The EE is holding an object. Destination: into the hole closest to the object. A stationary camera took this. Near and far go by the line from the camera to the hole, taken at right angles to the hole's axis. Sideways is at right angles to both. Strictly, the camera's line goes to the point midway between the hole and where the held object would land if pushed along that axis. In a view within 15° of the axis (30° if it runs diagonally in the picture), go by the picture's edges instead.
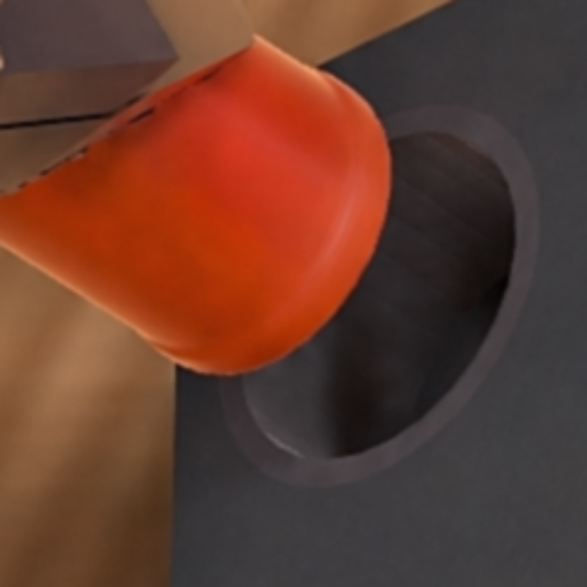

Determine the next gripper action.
It's lined up and straight, so guide it straight in.
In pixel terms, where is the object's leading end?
(269, 229)
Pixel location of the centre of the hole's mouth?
(376, 294)
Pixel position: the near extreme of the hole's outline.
(474, 358)
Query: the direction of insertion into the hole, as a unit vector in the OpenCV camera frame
[0.64, 0.39, 0.66]
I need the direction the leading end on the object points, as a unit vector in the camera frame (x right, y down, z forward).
[0.63, 0.37, 0.68]
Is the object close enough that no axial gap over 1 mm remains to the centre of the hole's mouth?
no
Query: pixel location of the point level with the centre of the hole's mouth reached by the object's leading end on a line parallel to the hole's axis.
(372, 296)
